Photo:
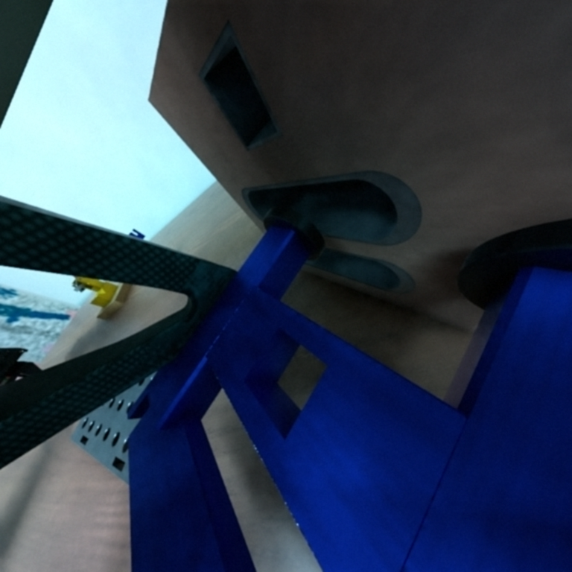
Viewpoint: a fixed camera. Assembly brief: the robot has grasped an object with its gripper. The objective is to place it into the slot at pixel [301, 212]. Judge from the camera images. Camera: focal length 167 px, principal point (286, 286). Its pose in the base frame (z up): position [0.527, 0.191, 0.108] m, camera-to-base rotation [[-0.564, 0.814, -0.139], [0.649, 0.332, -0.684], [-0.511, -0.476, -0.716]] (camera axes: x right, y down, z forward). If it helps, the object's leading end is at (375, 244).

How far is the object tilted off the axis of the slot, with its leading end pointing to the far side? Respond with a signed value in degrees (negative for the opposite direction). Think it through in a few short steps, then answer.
If it were straight, the object would be seen about 56° from end-on
It's seen about 57° from end-on
Its rear end leans 57 - 56 = 1° to the far side, so its leading end points to the near side
Answer: -1
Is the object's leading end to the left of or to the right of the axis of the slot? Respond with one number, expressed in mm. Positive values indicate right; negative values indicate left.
24.1
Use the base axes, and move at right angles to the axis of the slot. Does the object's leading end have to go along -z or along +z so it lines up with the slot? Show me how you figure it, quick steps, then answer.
Move right ≈ -24.1 mm, along [0.00, 0.71, -0.70]
Move to the far side ≈ 33.9 mm, along [0.00, -0.70, -0.71]
z: -24.1 × -0.7 + 33.9 × -0.71 = -7.2 mm
Answer: -z
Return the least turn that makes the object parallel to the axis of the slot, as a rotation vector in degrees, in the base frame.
[0, -1, -1]
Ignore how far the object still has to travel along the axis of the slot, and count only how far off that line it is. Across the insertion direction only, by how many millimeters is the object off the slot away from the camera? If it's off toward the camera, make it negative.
-33.9 mm
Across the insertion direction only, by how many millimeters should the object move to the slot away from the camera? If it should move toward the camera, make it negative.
+33.9 mm
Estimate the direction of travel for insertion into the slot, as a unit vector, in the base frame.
[-1.00, 0.00, 0.00]
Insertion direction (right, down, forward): [0.56, -0.81, 0.14]
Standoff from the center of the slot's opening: 15.7 mm
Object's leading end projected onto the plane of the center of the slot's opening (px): (407, 194)
